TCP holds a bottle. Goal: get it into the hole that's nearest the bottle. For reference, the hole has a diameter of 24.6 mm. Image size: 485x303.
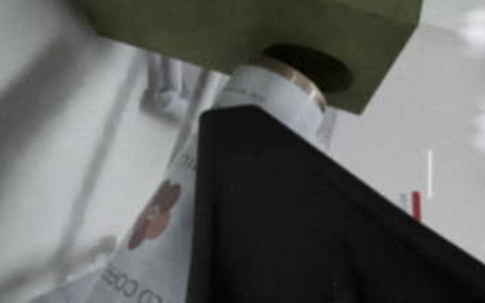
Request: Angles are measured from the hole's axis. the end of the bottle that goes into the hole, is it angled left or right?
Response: right
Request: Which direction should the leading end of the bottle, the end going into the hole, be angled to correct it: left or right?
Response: left
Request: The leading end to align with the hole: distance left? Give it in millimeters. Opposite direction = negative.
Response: -4.0
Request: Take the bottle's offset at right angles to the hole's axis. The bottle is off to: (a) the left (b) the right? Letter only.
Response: a
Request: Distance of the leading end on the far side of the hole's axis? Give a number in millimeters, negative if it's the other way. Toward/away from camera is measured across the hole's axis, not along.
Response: -2.2
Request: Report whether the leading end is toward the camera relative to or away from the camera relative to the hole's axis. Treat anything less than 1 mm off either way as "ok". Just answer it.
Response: Toward
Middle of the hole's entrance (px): (306, 70)
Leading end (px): (285, 83)
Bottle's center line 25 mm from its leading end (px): (230, 175)
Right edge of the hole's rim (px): (353, 84)
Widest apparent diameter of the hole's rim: 98 px
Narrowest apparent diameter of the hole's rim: 41 px
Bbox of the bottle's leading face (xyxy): [243, 53, 328, 112]
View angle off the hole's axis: 65°
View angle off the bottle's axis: 67°
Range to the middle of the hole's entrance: 12.2 cm
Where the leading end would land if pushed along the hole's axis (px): (292, 61)
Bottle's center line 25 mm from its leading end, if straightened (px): (252, 185)
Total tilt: 12°
